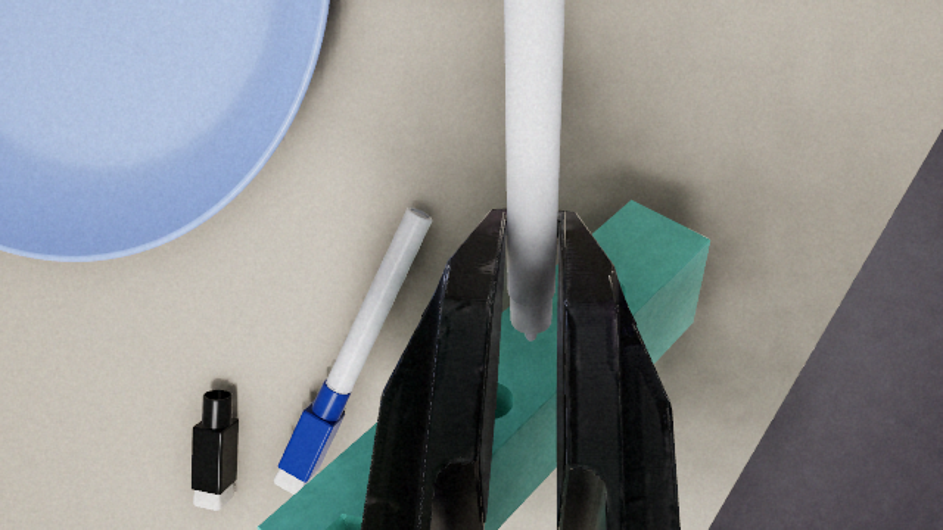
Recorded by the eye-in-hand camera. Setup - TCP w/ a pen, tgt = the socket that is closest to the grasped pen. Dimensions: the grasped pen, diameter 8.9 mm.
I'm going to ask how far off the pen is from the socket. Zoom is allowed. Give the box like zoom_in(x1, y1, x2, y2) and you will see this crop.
zoom_in(350, 140, 680, 470)
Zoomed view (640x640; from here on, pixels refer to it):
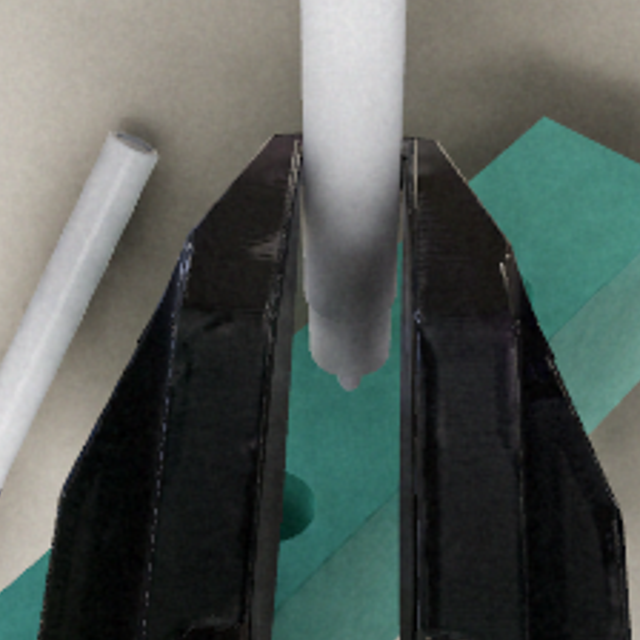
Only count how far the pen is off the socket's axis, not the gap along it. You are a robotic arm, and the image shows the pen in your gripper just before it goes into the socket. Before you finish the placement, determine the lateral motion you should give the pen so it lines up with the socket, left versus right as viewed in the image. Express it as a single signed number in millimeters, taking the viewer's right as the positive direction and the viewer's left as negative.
-8.5 mm
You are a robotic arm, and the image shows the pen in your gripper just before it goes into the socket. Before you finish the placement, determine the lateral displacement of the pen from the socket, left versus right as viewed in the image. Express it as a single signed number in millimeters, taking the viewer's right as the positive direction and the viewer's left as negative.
+8.5 mm
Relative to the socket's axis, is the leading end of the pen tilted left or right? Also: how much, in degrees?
0°
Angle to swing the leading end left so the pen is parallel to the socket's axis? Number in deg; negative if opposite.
0
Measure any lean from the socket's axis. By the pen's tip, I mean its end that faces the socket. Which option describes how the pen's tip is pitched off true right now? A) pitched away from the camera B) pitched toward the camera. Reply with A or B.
B
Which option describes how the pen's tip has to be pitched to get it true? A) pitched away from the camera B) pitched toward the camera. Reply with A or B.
A
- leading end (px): [349, 386]
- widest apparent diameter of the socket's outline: 87 px
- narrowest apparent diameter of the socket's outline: 72 px
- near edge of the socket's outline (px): [272, 542]
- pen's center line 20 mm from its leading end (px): [351, 242]
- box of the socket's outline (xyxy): [228, 470, 315, 542]
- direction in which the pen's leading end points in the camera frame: [0.04, 0.74, 0.67]
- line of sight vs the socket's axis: 36°
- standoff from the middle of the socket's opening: 20.6 mm
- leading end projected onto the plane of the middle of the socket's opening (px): [349, 505]
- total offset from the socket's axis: 8.5 mm
